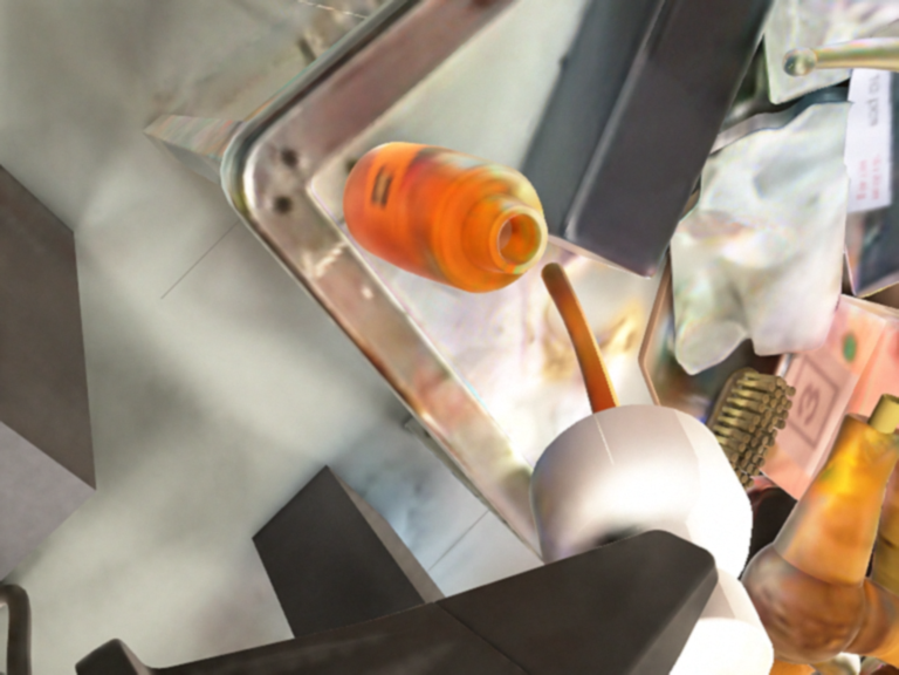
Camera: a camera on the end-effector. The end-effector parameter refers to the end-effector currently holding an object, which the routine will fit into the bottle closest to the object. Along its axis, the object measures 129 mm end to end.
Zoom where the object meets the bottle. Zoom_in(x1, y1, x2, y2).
zoom_in(470, 160, 640, 330)
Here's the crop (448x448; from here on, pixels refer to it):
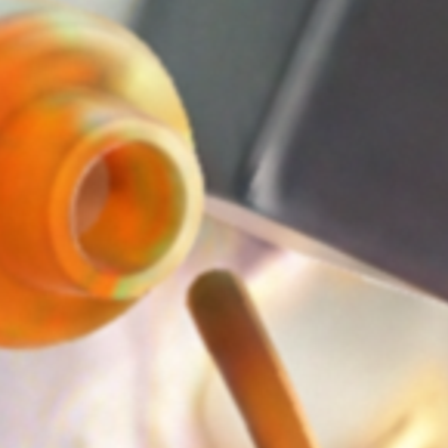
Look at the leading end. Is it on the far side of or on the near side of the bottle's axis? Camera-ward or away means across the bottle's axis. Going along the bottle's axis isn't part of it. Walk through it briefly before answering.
Leading end at (215, 294), bottle at (129, 209)
Gap along the axis ≈ 11.7 mm
Pushed straight in, it lands at (159, 274)
Its miss has a component of 49.8 px to the far side
Scale that way ≈ 7.45 px/mm
Offset = 49.8 / 7.45 = 6.7 mm
Final answer: far side
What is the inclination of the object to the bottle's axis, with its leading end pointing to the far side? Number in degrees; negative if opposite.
17
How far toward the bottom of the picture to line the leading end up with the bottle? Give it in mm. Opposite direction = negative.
-5.9
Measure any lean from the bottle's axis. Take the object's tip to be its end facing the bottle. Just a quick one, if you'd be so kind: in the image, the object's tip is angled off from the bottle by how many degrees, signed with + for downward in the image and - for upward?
-20°
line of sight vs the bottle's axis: 32°
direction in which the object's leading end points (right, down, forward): [-0.05, -0.50, 0.86]
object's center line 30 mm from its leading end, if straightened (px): (386, 356)
